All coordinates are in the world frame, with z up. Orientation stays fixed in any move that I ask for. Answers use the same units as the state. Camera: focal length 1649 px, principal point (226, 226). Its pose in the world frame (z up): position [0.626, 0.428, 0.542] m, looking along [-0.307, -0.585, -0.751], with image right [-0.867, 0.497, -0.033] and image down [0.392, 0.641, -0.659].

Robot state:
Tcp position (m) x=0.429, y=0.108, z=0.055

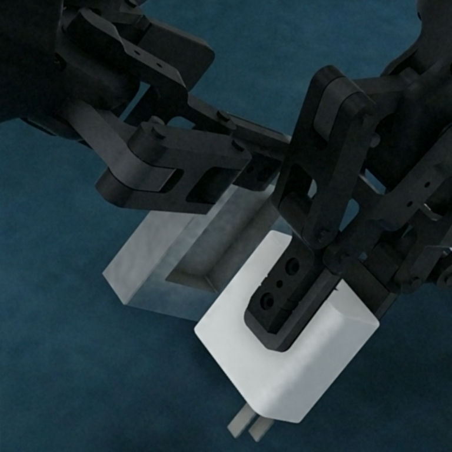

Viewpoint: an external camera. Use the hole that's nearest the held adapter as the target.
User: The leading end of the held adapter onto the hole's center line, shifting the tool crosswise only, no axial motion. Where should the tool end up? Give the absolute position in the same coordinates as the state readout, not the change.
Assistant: x=0.426, y=0.108, z=0.062
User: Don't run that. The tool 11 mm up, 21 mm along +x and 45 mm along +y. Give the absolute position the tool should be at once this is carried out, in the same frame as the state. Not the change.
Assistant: x=0.450, y=0.153, z=0.066
